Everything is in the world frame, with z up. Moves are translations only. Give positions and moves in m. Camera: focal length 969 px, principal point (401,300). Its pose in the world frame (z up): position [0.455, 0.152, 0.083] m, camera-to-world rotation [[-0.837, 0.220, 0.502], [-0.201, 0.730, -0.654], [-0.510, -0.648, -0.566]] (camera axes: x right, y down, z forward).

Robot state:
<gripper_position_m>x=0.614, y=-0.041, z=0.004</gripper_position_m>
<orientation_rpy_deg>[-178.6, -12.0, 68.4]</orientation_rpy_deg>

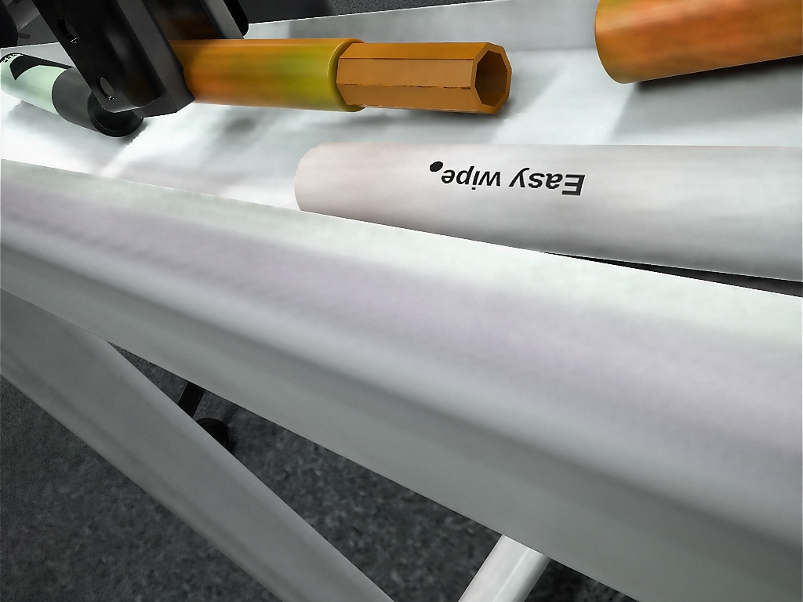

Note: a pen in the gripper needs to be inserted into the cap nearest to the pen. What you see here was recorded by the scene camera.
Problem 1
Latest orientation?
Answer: [-178.6, -12.0, 68.4]
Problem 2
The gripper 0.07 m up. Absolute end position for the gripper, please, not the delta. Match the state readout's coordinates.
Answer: x=0.614, y=-0.041, z=0.074
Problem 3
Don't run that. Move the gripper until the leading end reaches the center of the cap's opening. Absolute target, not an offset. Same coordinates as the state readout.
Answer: x=0.587, y=-0.036, z=0.006
